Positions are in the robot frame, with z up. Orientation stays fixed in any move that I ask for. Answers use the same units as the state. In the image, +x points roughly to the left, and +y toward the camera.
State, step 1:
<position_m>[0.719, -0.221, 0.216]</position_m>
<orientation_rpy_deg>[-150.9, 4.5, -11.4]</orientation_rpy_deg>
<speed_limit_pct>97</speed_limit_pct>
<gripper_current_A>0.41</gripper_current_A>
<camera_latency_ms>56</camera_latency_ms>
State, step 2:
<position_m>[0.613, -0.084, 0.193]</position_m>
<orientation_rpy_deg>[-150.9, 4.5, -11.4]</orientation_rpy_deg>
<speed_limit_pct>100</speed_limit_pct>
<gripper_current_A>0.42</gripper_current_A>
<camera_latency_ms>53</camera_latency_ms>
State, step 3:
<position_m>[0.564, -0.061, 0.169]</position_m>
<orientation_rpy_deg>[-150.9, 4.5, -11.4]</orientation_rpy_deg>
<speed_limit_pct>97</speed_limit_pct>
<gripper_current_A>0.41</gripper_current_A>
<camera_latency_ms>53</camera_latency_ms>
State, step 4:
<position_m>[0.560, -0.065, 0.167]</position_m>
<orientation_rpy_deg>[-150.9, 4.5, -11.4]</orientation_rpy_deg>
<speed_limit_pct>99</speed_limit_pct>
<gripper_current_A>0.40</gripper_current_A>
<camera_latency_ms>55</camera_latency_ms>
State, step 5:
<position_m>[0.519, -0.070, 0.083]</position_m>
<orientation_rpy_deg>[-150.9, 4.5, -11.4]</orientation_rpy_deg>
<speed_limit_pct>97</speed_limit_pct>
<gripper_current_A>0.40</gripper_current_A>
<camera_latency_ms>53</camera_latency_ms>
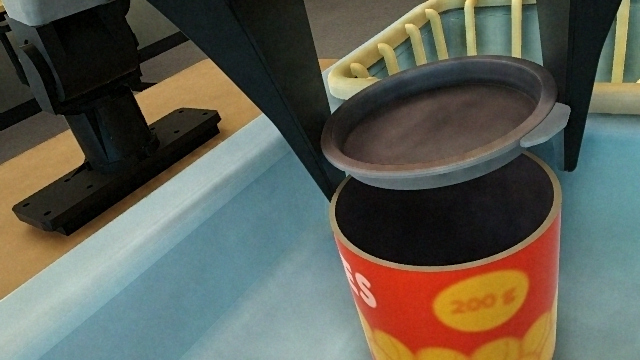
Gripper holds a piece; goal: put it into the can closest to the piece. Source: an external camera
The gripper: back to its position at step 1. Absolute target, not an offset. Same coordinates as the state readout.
[0.719, -0.221, 0.216]
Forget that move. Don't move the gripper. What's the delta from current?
[0.000, 0.000, 0.000]
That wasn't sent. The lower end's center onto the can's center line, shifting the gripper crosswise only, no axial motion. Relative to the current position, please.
[0.004, 0.016, 0.000]
